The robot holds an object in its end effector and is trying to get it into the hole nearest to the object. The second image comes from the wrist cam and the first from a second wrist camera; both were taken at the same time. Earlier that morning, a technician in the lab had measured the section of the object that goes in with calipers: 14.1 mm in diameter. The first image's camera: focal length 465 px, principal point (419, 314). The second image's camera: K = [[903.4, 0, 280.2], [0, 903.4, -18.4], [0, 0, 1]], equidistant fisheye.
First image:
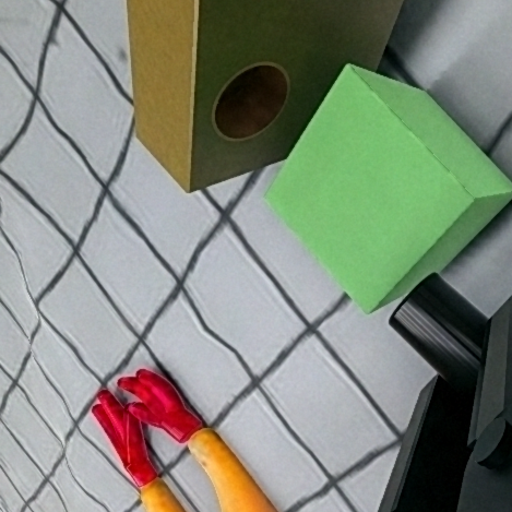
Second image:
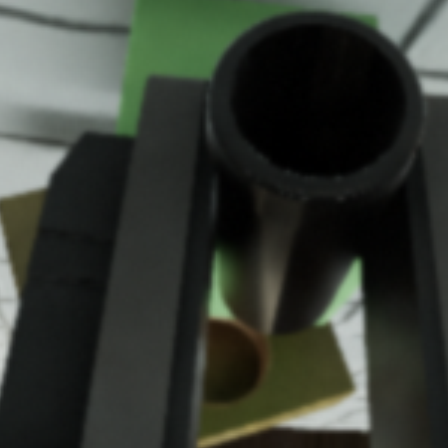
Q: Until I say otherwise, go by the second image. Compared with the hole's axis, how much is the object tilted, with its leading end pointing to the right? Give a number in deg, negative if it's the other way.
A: 4

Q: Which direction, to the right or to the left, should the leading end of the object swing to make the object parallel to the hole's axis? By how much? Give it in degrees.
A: Left, 4°

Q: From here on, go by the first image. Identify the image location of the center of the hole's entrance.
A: (252, 103)

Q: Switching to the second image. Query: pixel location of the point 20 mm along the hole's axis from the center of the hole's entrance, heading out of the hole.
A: (226, 329)

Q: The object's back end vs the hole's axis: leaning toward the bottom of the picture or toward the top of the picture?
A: Up

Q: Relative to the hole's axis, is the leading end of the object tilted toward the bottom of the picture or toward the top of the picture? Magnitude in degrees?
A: Down, 2°

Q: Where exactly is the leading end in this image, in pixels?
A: (277, 280)

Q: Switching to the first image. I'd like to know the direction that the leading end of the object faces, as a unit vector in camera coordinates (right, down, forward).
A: [-0.73, -0.68, 0.09]

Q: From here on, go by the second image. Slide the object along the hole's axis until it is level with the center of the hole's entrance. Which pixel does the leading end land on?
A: (236, 358)

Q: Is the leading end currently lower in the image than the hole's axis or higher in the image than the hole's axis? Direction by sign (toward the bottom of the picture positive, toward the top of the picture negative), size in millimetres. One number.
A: 0.6

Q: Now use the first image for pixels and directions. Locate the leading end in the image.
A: (411, 297)

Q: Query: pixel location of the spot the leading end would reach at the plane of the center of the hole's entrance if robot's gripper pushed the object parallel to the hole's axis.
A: (244, 117)

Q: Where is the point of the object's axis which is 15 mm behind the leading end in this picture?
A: (468, 350)

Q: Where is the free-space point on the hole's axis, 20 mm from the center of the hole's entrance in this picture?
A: (318, 174)

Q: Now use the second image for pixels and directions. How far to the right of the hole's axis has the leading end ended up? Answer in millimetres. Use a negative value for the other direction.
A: 3.3

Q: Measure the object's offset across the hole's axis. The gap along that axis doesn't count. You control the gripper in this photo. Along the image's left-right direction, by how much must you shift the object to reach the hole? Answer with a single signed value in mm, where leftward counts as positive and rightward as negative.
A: +3.3 mm

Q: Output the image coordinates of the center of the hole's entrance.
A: (216, 354)

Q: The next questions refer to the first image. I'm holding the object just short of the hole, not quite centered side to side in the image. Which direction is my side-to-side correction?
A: Rightward.
